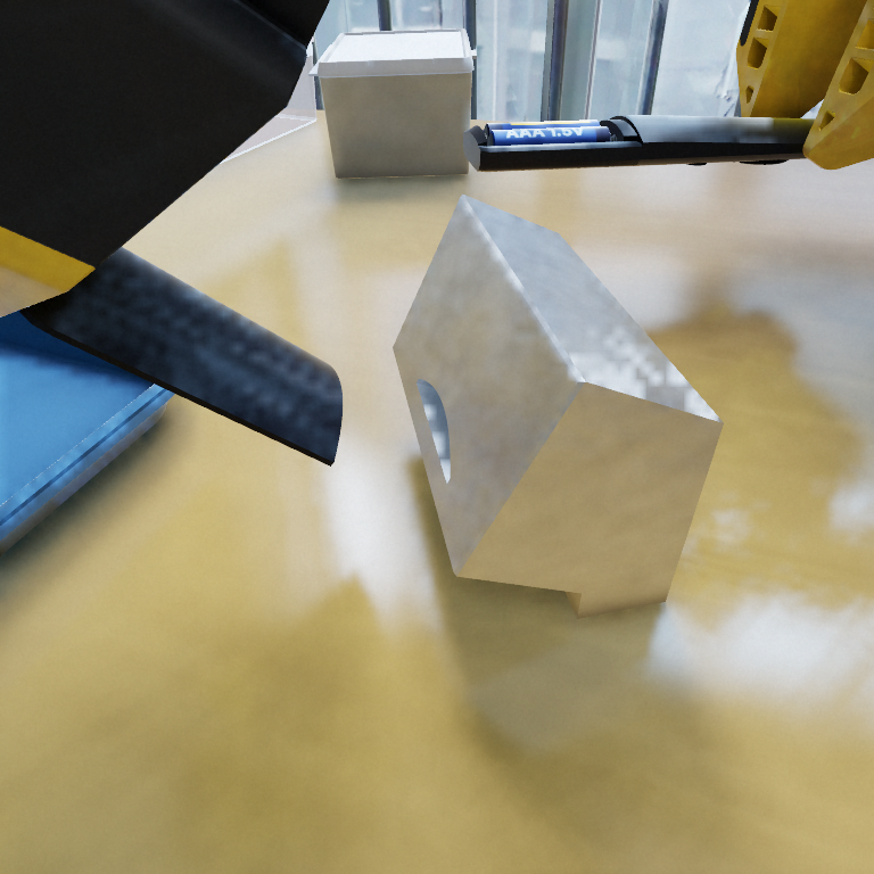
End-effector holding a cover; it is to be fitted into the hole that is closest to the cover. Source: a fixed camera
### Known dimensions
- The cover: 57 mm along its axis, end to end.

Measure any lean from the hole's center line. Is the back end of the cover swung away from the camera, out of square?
No

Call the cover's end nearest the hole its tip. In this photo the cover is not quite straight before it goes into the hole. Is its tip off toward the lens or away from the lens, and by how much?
Away from the lens, 8.2°

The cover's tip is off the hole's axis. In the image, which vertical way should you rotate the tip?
Up

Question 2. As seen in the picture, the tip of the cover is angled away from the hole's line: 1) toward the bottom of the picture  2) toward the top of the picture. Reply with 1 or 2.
1

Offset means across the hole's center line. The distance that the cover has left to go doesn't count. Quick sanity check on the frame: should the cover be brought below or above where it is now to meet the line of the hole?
Above

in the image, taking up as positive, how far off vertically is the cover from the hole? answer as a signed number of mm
-1.9 mm

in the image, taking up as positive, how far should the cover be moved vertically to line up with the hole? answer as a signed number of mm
+1.9 mm
